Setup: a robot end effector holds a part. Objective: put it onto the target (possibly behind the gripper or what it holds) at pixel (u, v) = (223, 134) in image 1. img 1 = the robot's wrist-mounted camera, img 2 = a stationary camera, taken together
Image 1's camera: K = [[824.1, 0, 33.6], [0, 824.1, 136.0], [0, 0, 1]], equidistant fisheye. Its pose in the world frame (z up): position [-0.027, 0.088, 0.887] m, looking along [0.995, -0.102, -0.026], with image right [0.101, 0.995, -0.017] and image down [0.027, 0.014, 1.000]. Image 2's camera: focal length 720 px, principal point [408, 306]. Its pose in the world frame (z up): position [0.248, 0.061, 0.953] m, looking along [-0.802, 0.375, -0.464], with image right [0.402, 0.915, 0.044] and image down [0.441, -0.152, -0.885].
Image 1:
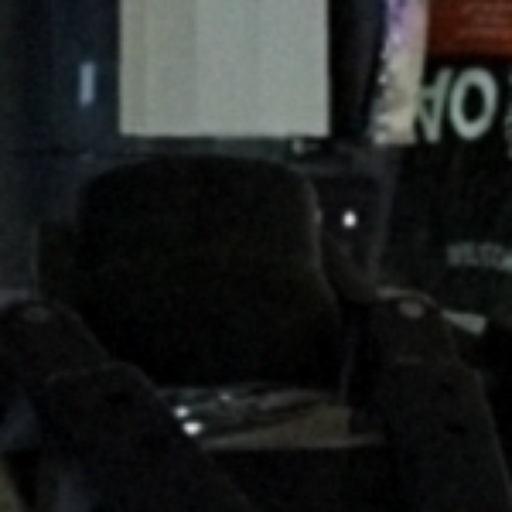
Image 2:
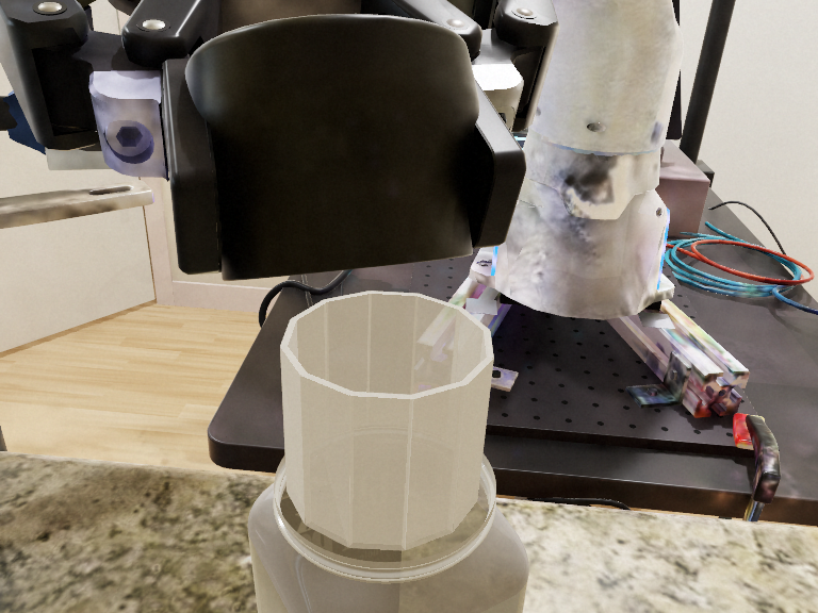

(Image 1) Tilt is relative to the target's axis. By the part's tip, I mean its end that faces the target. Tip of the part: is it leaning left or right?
Left.

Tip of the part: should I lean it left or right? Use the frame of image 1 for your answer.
Right.

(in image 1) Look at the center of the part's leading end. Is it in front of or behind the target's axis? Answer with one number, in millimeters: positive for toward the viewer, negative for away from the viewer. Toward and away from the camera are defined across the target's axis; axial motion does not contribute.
6.2

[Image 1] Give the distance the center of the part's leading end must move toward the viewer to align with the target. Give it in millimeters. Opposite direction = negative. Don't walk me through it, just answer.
-6.2

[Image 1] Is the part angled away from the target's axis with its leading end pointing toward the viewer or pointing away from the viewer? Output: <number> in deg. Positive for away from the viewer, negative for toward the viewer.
24

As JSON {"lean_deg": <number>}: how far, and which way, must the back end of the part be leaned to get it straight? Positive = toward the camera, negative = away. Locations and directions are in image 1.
{"lean_deg": -24}
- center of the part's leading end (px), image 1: [194, 202]
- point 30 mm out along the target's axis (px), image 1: [219, 285]
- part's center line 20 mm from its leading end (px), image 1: [198, 304]
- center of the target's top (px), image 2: [388, 338]
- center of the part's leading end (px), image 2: [349, 268]
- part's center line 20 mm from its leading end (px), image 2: [338, 162]
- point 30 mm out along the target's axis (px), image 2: [393, 190]
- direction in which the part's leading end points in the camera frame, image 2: [0.10, 0.99, 0.08]
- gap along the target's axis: 13.4 mm
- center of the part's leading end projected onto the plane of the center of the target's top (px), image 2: [349, 330]
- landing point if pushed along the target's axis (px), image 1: [195, 132]

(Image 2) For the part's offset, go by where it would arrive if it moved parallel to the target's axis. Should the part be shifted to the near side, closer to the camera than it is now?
Yes

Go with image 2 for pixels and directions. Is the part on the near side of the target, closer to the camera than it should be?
No

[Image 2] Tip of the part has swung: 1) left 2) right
2
